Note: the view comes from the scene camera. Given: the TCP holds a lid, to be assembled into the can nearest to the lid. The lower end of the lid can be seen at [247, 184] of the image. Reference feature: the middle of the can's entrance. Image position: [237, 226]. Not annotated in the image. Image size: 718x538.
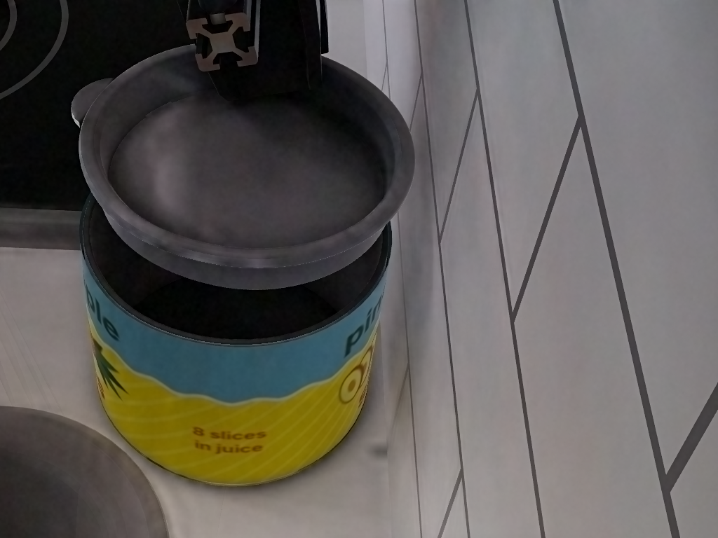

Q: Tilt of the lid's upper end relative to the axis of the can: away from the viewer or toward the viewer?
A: away
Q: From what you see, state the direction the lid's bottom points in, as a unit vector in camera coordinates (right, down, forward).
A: [-0.10, 0.68, 0.73]
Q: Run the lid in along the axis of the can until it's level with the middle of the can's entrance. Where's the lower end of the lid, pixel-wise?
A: [246, 215]
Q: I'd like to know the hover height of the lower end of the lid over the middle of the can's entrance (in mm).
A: 9.1
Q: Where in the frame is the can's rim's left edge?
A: [89, 221]
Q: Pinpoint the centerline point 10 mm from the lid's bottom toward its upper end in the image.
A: [249, 147]
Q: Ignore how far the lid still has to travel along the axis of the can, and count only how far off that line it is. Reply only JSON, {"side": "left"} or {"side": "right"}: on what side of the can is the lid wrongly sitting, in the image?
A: {"side": "right"}
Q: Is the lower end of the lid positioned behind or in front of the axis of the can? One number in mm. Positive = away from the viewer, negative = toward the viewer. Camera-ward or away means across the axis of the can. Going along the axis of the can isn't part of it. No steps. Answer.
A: +3.4
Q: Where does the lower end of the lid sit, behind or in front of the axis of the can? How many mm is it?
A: 3.4 mm behind
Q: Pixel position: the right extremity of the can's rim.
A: [382, 231]
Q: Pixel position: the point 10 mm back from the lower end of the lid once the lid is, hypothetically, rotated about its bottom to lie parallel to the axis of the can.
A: [248, 148]
